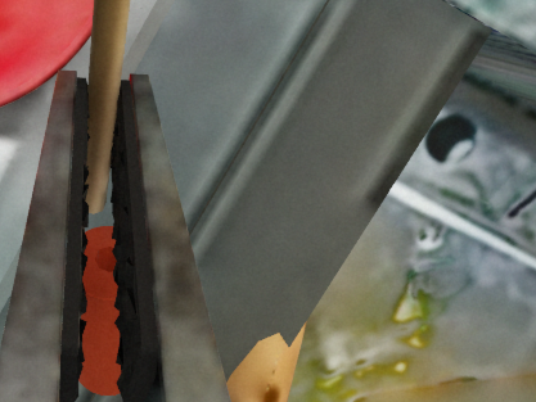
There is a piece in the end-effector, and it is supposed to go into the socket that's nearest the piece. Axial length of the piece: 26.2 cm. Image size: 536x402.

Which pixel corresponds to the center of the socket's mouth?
[109, 258]
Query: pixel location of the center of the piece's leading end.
[92, 205]
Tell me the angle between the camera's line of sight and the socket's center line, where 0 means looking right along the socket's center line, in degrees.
38 deg
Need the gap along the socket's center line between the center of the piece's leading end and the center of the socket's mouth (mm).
11.5 mm
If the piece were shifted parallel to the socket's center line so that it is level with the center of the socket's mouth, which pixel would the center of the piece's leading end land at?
[92, 236]
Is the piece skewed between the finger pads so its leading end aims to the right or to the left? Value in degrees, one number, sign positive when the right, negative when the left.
0
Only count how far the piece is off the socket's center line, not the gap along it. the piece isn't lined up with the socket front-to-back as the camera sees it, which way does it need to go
forward, toward the camera
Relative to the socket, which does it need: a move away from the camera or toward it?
toward
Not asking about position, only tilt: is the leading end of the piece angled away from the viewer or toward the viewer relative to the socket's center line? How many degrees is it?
away, 11 deg
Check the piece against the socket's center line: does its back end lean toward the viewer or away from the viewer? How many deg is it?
toward, 11 deg
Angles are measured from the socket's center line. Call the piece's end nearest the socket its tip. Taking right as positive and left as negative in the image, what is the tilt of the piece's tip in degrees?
-3°
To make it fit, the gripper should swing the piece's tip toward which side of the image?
Right
